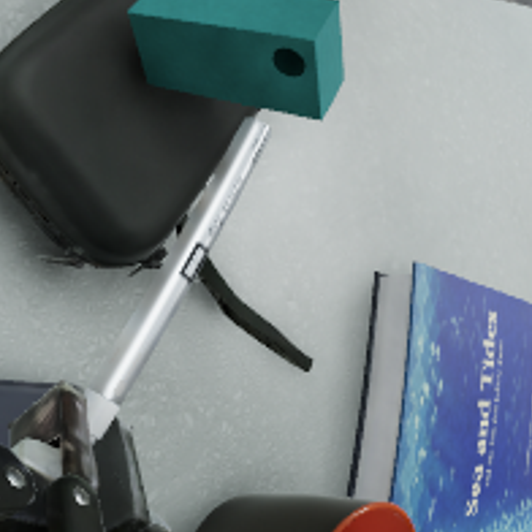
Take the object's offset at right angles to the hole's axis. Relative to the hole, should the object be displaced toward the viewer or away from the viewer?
Toward the viewer

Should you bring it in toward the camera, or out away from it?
In toward the camera

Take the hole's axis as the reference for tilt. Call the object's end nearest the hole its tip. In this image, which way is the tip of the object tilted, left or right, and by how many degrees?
Left, 5 degrees

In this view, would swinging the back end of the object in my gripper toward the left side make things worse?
No

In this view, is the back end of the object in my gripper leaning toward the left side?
No

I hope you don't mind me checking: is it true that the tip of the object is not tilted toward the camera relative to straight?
No

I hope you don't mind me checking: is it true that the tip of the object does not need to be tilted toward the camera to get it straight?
Yes

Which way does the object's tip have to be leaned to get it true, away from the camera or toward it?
Away
